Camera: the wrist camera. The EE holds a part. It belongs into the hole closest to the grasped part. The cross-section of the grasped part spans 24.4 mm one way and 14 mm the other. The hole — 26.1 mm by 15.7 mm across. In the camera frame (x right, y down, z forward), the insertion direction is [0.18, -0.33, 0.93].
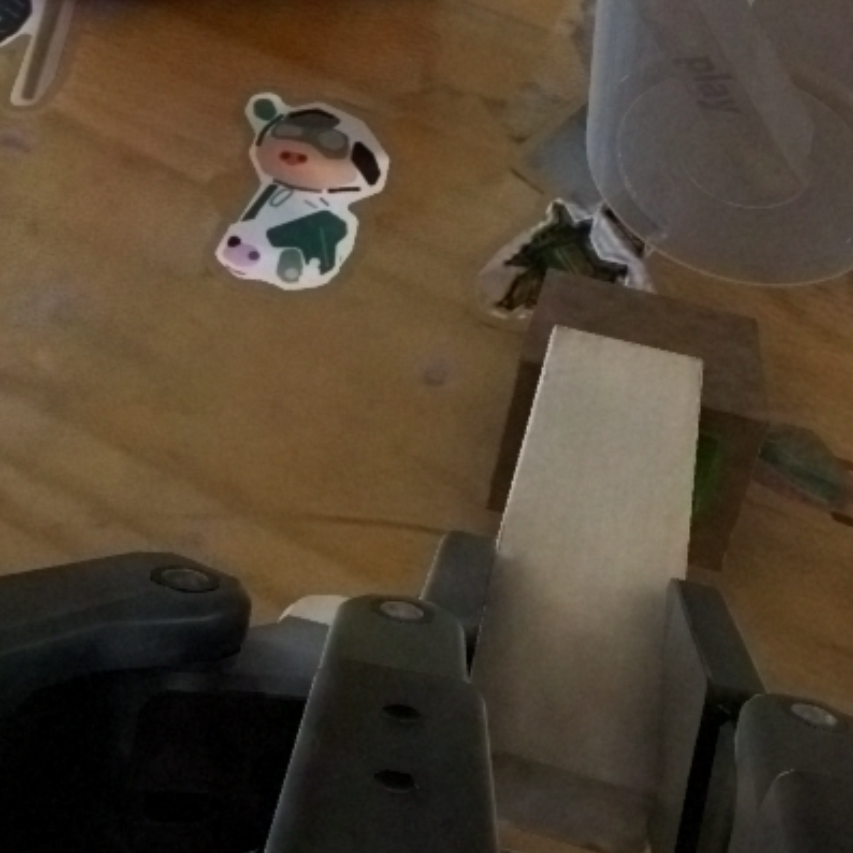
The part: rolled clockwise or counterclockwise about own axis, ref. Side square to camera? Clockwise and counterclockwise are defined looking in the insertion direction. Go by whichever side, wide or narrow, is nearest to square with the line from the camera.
clockwise

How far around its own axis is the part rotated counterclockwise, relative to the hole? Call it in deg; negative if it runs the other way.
1

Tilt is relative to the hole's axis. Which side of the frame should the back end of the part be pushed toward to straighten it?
Right

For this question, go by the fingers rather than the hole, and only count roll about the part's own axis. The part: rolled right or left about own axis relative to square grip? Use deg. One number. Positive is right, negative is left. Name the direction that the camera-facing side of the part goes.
-1

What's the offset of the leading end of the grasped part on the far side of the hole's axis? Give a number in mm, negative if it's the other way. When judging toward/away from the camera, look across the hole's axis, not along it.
-18.2

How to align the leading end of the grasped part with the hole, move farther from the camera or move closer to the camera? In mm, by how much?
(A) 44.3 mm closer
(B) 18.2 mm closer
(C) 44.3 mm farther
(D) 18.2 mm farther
D

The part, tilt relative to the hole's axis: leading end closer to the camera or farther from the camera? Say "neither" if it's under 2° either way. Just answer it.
closer

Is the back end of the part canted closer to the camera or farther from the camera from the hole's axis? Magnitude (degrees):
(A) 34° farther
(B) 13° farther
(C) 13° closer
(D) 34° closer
B

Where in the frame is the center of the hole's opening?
(632,458)

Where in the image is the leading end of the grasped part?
(620,373)

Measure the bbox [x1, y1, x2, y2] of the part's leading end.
[540, 322, 704, 422]

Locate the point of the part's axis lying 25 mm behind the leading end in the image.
(601,480)

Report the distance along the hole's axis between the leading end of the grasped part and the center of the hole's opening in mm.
4.6 mm

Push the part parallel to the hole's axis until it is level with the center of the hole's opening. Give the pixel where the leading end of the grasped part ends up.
(621,361)

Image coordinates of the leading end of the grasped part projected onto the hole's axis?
(630,472)

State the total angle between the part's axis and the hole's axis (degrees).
13
